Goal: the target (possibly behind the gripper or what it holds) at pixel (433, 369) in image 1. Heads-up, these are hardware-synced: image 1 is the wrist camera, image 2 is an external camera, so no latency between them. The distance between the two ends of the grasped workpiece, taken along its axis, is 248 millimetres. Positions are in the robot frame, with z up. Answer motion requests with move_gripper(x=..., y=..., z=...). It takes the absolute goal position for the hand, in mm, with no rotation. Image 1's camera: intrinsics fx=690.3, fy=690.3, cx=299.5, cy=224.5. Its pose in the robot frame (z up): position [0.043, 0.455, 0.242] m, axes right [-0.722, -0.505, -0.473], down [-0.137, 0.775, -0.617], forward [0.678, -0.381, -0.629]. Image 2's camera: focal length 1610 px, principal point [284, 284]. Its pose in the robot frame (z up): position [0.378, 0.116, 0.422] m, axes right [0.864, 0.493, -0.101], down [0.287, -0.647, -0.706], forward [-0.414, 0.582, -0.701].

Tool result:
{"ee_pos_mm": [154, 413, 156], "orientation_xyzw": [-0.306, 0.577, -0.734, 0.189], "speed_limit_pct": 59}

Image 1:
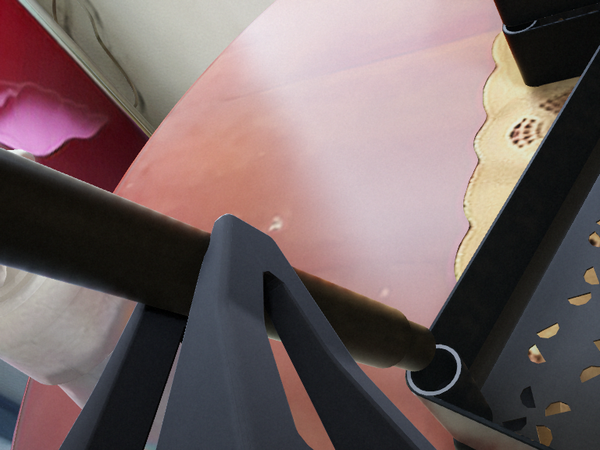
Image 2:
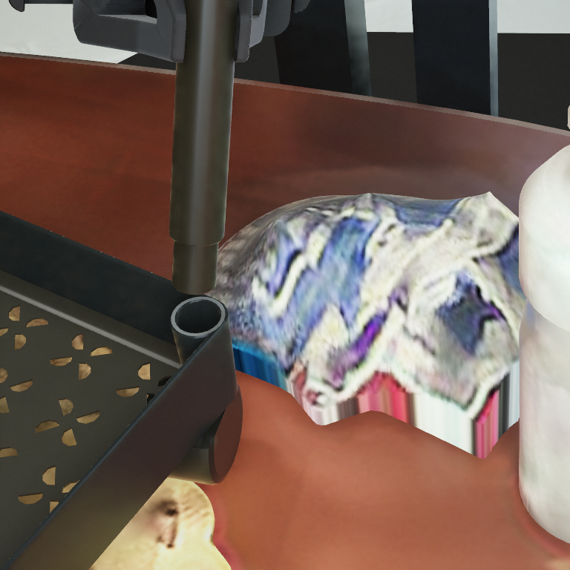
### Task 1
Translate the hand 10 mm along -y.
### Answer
move_gripper(x=154, y=403, z=156)

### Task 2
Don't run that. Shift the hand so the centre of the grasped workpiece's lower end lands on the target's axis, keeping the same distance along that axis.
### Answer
move_gripper(x=154, y=413, z=156)
